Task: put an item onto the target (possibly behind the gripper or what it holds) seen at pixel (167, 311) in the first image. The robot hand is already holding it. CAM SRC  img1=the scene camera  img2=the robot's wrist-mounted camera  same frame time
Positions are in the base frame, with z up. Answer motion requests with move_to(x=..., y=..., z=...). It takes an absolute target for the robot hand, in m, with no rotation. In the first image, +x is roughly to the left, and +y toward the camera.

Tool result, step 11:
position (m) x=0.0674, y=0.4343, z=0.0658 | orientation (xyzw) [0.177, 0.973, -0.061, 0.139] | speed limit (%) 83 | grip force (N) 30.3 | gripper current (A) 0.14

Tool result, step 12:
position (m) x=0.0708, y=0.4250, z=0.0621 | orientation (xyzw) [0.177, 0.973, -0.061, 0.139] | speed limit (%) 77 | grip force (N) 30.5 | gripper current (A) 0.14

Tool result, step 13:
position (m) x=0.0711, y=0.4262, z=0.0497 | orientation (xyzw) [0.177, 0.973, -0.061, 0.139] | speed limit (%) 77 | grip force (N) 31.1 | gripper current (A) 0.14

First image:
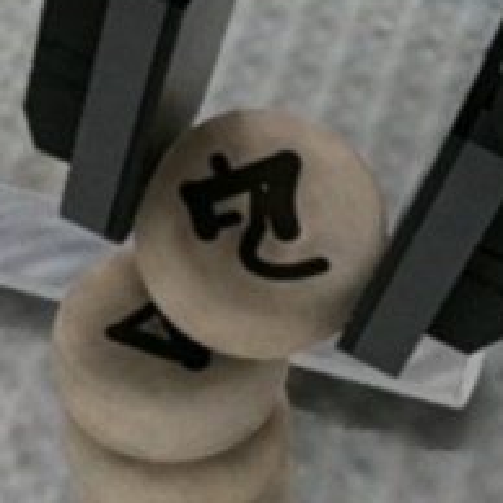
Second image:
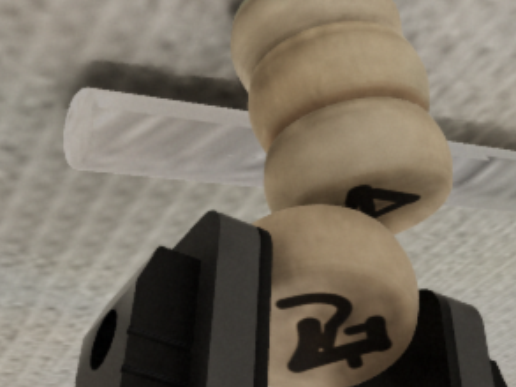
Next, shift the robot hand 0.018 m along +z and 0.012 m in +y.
move_to(x=0.0711, y=0.4382, z=0.0677)
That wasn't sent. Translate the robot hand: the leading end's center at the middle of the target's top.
move_to(x=0.0798, y=0.4286, z=0.0442)
